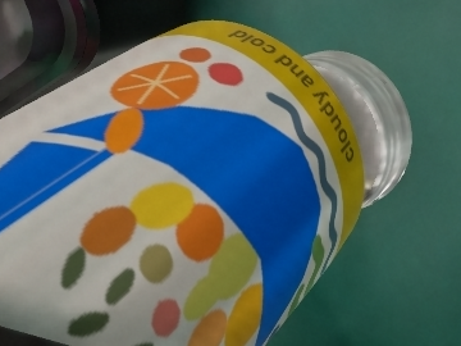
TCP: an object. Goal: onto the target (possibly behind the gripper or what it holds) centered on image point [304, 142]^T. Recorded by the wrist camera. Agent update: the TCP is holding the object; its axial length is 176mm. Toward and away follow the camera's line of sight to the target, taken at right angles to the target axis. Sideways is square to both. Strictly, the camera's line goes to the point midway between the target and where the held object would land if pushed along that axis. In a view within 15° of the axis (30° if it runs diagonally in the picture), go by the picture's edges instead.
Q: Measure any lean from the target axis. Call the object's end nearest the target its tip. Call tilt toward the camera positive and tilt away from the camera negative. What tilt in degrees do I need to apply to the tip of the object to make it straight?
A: -9°

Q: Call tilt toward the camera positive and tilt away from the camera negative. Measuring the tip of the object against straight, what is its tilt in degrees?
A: +9°

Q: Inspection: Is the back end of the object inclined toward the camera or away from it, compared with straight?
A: The back end is inclined 9° away from the camera.

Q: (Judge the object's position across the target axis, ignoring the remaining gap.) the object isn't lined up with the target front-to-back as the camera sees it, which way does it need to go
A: forward, toward the camera

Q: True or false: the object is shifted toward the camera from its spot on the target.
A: False

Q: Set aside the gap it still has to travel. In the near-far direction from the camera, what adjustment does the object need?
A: Move it nearer the camera.

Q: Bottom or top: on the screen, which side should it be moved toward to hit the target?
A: bottom

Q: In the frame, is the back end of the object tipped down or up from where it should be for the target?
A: down

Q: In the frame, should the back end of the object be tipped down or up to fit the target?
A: up
